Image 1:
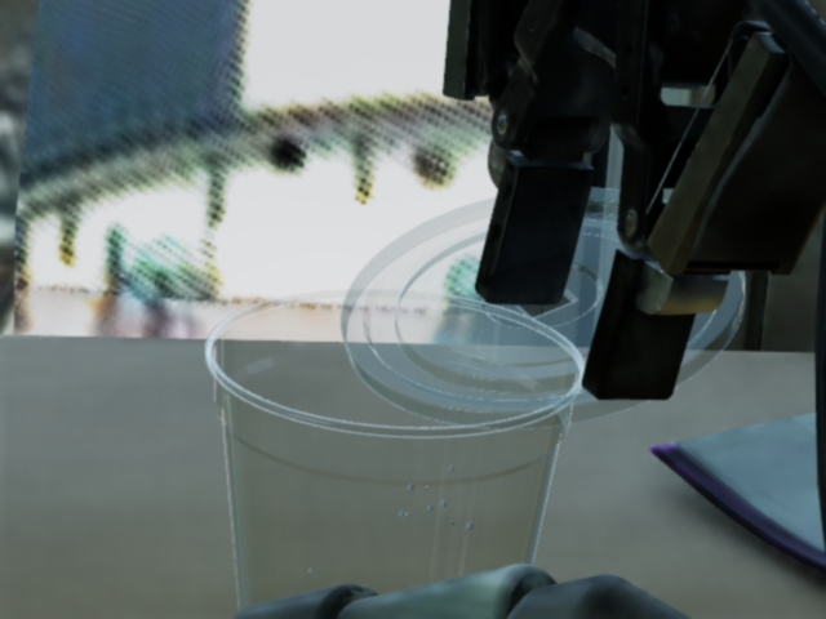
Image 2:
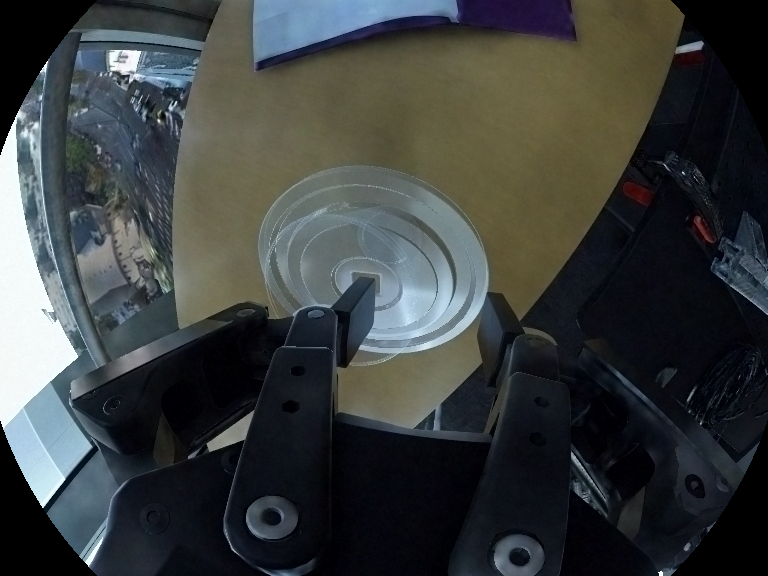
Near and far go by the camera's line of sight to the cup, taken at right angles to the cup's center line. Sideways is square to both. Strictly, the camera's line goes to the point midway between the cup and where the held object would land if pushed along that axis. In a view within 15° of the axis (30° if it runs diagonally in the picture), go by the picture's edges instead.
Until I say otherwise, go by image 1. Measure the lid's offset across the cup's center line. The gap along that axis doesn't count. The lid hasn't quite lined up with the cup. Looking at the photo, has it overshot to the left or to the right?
It has overshot to the right.
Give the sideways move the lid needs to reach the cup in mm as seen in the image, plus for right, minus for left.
-35.5 mm
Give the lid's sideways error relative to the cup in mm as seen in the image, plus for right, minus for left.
+35.5 mm
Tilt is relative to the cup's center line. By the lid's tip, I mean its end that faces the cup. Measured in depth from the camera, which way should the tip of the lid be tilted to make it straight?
Toward the camera
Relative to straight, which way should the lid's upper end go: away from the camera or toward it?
Its upper end should go away from the camera.
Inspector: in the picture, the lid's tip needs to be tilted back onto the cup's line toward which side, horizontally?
Left
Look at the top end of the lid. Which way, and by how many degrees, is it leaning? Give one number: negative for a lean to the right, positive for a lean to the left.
+11°
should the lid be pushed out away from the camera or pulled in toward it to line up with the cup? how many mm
pushed out away from the camera, 9.5 mm
